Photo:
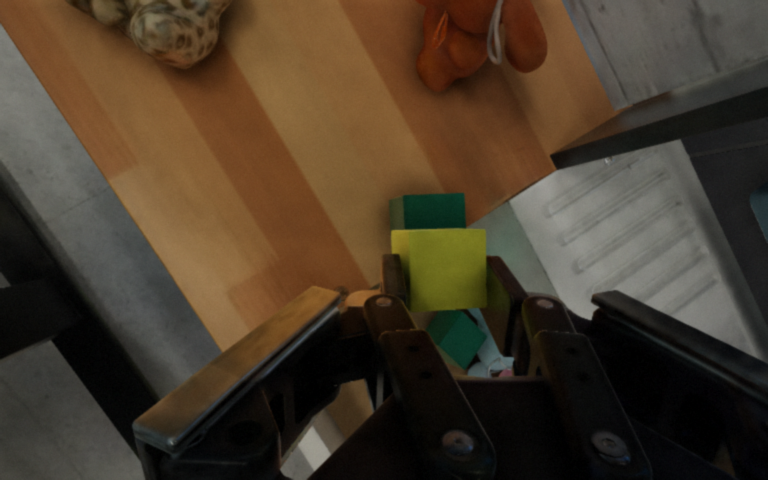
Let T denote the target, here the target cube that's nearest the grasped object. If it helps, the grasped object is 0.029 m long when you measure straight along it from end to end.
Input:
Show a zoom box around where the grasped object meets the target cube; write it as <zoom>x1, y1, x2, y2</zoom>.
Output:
<zoom>270, 150, 530, 410</zoom>
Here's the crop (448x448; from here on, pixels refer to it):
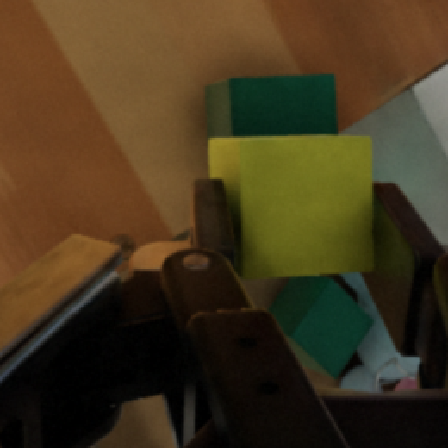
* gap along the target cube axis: 8.3 mm
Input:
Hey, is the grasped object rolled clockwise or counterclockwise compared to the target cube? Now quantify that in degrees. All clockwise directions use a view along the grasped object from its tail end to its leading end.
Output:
1° clockwise
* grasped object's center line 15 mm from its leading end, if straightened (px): (287, 199)
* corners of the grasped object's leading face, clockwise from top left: (208, 138), (322, 134), (324, 249), (211, 256)
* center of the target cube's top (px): (286, 131)
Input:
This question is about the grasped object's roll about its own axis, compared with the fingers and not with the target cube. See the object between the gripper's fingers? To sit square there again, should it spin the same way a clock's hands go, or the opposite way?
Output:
It should spin the same way as a clock's hands, by 2°.
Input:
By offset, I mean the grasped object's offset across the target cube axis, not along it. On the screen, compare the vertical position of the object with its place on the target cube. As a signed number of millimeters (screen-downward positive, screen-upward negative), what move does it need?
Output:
-16.3 mm
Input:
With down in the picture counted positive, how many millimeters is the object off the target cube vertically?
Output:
16.3 mm
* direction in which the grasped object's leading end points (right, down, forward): [-0.20, -0.04, 0.98]
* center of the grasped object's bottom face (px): (267, 194)
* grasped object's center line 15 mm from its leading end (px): (286, 200)
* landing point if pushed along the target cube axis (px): (257, 192)
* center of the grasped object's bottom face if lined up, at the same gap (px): (297, 131)
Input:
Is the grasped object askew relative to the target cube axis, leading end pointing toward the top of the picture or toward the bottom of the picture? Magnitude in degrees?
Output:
1° up
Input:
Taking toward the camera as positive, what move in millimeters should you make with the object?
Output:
-6.3 mm
